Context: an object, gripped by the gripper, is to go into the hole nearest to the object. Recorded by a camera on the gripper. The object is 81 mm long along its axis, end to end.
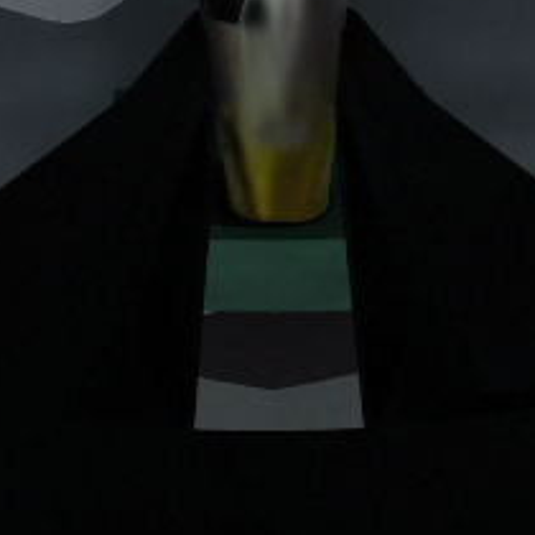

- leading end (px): [279, 202]
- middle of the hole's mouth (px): [262, 192]
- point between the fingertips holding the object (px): [274, 38]
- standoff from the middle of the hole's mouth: 2 mm
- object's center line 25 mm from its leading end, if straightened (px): [275, 148]
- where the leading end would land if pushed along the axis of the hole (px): [279, 207]

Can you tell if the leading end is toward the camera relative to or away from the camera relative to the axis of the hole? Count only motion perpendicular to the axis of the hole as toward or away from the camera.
toward

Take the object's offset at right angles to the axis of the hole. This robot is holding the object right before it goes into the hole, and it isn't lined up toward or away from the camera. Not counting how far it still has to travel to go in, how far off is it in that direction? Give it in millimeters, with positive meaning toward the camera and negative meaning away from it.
+4 mm

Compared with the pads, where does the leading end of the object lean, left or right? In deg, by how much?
0°

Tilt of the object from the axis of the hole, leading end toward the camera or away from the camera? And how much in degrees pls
0°
